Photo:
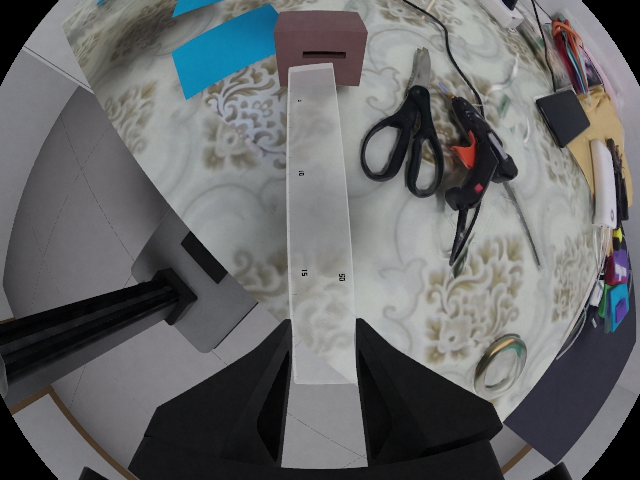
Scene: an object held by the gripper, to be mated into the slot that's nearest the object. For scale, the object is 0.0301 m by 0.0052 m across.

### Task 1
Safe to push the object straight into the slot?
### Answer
Not yet. Tilt the object's tail end 8 degrees to the near side, pivoting on its leading end. Turn it 7 degrees clockwise, as seen from its tail end. Move the object 1.0 cm right and 0.3 cm to the near side. Then guide it straight in.

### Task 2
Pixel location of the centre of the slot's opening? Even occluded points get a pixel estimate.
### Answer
(324, 54)

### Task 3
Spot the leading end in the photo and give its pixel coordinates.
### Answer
(310, 67)

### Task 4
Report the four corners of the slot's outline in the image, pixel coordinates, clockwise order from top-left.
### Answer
(302, 51), (346, 51), (345, 58), (302, 58)

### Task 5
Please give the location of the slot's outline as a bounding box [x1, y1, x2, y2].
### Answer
[302, 51, 346, 58]

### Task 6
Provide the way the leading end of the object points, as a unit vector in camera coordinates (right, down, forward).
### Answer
[-0.05, -0.98, 0.18]

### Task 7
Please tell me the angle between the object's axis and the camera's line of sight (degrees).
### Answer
39

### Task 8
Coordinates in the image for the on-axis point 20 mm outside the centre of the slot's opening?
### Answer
(325, 67)

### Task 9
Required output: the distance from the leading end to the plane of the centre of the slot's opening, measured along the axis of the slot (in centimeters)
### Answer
1.2

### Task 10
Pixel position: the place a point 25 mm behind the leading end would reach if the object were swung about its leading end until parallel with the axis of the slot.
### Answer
(310, 86)

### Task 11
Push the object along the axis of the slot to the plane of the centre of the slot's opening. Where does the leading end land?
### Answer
(310, 59)
